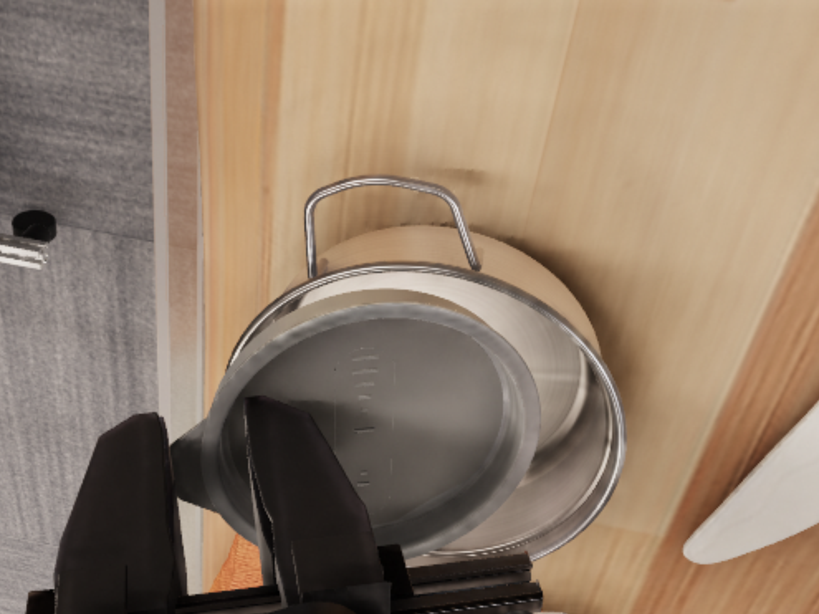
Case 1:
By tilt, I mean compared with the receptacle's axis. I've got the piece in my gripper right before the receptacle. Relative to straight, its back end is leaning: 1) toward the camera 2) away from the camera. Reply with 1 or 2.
1
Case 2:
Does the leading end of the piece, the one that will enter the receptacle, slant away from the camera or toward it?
away
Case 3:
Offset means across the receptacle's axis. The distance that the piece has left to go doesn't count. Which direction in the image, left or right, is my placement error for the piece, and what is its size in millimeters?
Left, 11.3 mm
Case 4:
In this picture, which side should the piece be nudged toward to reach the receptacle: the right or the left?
It should be nudged toward the right.
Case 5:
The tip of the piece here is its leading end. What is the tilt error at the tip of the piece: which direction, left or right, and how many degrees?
Left, 20°
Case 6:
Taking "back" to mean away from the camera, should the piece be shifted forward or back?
back
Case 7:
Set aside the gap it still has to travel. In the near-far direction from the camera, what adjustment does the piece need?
Move it farther from the camera.
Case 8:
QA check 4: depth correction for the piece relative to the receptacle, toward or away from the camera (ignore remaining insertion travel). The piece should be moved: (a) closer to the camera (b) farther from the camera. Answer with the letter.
b
